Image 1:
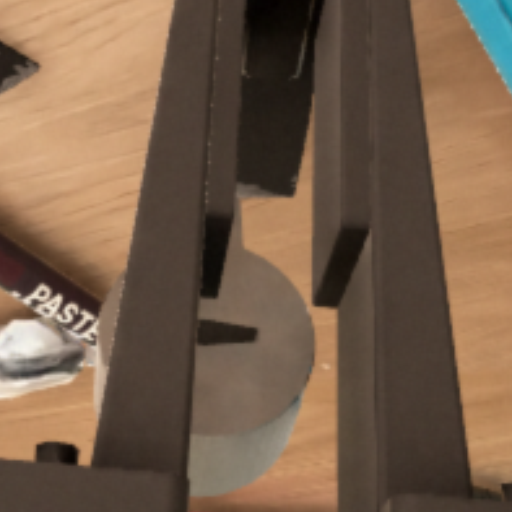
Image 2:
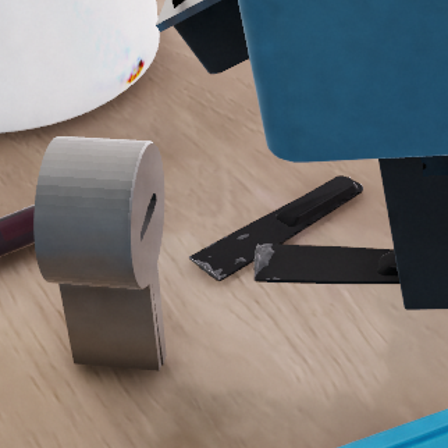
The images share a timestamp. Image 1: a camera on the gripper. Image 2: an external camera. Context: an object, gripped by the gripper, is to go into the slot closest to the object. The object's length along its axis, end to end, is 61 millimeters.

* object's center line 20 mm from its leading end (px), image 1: (259, 125)
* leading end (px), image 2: (252, 261)
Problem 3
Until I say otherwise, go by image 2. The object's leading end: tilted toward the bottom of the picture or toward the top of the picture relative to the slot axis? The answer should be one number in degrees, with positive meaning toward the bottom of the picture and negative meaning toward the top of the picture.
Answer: 3
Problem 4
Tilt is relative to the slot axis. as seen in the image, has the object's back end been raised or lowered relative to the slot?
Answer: it's been raised.
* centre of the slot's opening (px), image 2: (148, 215)
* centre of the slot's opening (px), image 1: (207, 332)
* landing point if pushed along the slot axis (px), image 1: (229, 284)
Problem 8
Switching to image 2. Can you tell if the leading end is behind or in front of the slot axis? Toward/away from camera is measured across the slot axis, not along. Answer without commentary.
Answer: behind
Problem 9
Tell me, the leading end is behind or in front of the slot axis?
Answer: behind
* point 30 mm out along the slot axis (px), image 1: (224, 236)
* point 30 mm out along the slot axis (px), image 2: (265, 223)
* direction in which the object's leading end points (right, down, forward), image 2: [-0.97, -0.02, 0.26]
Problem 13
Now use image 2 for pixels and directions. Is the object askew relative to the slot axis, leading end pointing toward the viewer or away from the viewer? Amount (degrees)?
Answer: 1 deg away
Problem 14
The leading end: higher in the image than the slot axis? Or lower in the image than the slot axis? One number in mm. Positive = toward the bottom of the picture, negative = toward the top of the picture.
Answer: 10
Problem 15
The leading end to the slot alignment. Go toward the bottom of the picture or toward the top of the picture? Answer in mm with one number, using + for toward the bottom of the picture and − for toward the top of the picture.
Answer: -10
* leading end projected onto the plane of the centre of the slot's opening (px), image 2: (148, 254)
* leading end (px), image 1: (246, 198)
